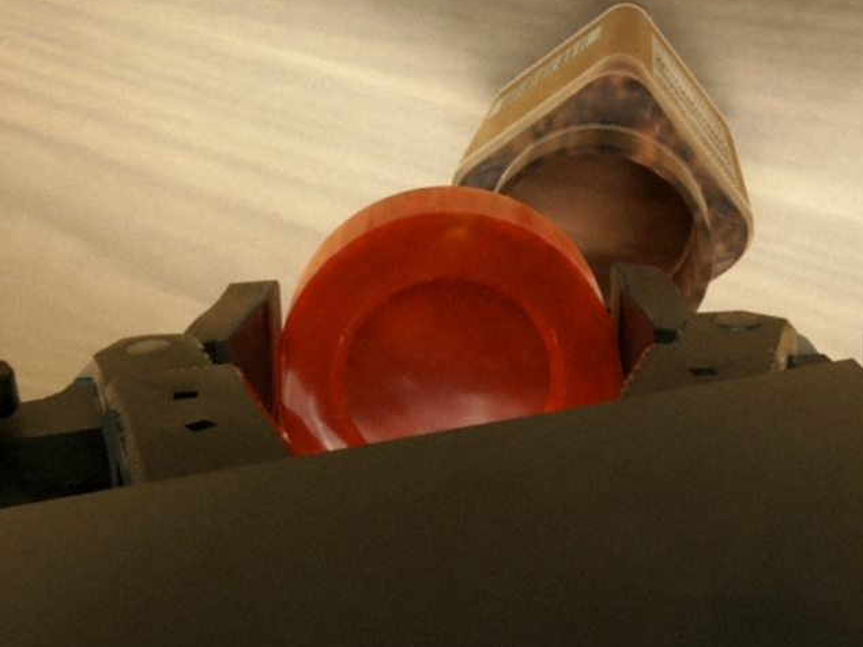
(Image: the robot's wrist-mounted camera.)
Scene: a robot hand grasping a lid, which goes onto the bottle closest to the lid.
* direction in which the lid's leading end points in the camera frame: [0.00, -0.15, 0.99]
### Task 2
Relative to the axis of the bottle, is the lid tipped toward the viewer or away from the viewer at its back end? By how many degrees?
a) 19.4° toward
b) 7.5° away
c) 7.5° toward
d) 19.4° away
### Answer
c
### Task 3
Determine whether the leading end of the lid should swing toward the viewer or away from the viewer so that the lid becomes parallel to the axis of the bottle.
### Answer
toward
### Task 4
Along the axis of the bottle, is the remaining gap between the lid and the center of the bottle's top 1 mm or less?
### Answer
no
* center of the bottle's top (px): [593, 256]
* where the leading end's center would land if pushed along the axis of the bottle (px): [477, 263]
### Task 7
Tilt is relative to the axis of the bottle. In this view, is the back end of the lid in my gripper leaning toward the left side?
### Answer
No
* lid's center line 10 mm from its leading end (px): [447, 367]
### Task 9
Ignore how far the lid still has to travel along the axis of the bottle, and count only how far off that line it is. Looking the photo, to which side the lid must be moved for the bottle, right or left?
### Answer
Right
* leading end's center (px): [446, 343]
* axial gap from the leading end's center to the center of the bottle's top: 0.0328 m
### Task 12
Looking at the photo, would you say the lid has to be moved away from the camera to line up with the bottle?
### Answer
No
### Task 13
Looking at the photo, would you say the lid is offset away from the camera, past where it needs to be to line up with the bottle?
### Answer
Yes
